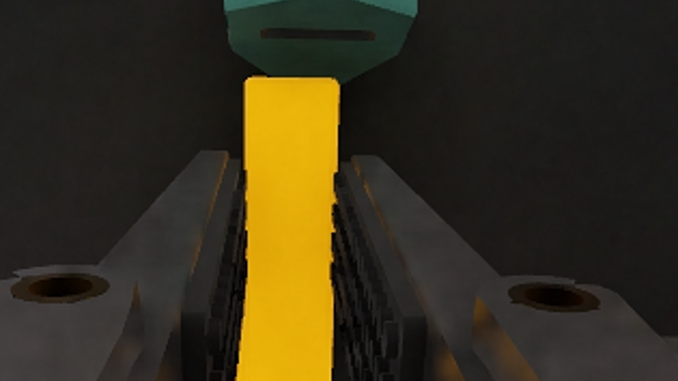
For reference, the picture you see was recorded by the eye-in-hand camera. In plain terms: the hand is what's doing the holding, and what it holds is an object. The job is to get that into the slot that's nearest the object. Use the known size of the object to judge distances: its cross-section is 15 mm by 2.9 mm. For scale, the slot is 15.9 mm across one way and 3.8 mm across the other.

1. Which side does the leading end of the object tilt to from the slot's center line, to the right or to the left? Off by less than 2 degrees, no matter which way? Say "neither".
neither
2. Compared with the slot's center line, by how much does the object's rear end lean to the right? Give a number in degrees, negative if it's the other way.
-1
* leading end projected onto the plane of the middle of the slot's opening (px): (291, 49)
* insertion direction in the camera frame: [0.00, -1.00, -0.07]
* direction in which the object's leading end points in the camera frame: [0.03, -0.97, -0.23]
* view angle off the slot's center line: 70 degrees
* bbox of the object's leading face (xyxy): [243, 75, 339, 80]
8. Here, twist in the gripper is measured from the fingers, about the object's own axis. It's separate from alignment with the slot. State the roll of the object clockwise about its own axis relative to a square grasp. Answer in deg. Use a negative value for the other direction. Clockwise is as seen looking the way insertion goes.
-9
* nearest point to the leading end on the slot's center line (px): (318, 64)
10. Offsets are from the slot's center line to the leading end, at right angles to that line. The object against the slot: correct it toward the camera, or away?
toward the camera
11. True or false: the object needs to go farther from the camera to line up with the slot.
False
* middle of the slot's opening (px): (318, 34)
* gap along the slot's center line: 4.5 mm
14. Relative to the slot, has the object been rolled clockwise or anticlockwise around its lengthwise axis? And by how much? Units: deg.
9 degrees anticlockwise
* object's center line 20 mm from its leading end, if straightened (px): (292, 205)
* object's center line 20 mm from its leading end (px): (289, 206)
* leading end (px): (291, 78)
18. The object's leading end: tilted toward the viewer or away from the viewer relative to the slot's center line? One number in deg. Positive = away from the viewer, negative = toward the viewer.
-9
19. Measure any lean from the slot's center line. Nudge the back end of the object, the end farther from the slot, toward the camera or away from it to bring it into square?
Toward the camera
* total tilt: 9 degrees
